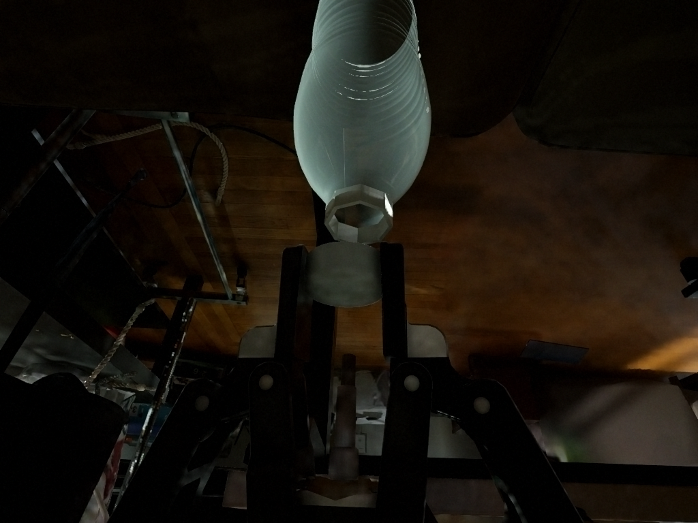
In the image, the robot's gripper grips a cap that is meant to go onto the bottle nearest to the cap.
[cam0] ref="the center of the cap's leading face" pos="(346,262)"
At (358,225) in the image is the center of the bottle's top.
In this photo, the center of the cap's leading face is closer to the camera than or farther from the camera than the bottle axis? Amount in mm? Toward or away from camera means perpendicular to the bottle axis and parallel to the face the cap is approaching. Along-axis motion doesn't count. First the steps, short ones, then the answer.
Leading end at (346,262), bottle at (358,225)
Gap along the axis ≈ 10.6 mm
Pushed straight on, it lands at (347,240)
Its miss has a component of 15.2 px farther from the camera
Scale that way ≈ 1.76 px/mm
Offset = 15.2 / 1.76 = 8.6 mm
Final answer: farther, 8.6 mm
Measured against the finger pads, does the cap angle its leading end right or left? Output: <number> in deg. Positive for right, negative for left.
0
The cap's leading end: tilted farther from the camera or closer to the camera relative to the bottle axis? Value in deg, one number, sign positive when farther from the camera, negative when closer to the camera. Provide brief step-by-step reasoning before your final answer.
Leading end at (346,262)
10 mm back along its center line: (345,287)
If it were straight, that would be at (345,286)
The difference has a component of 1.8 px farther from the camera
At about 1.52 px/mm, that's 1.8 / 1.52 = 1.2 mm
Its rear end leans asin(1.2 / 10) = 7° that way, so its leading end points closer to the camera
Final answer: -7
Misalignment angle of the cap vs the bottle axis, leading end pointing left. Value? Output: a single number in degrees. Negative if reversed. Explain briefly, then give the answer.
Leading end at (346,262)
10 mm back along its center line: (345,287)
If it were straight, that would be at (345,286)
The difference has a component of 0.2 px left
At about 2.87 px/mm, that's 0.2 / 2.87 = 0.1 mm
Its rear end leans asin(0.1 / 10) = 1° that way, so its leading end points right
Final answer: -1
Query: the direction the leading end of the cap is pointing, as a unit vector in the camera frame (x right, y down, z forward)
[0.04, -0.87, 0.49]
